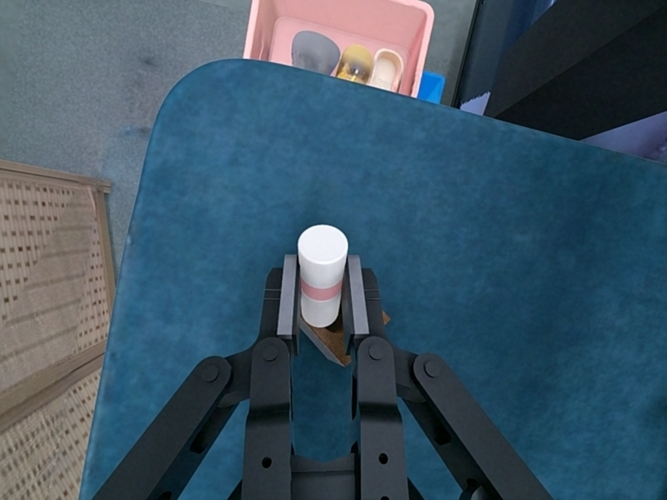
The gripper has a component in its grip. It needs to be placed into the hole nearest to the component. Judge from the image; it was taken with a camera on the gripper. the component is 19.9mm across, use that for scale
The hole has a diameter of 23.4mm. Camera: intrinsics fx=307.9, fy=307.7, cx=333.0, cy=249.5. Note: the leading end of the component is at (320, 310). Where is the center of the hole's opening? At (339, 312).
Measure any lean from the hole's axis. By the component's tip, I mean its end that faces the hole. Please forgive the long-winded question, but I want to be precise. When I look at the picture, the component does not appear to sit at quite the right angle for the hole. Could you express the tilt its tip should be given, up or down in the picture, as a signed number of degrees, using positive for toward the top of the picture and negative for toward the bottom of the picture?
+22°
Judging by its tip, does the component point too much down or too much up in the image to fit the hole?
down
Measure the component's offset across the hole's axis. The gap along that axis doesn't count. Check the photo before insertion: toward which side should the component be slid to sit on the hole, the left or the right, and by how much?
The right, 12 mm
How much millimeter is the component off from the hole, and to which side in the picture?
12 mm to the left
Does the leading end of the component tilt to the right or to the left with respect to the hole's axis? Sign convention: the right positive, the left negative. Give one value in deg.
7
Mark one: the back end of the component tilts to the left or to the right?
left
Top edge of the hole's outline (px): (339, 291)
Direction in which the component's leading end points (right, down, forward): [-0.06, 0.60, 0.80]
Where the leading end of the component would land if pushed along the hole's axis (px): (318, 311)
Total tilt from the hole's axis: 23 degrees
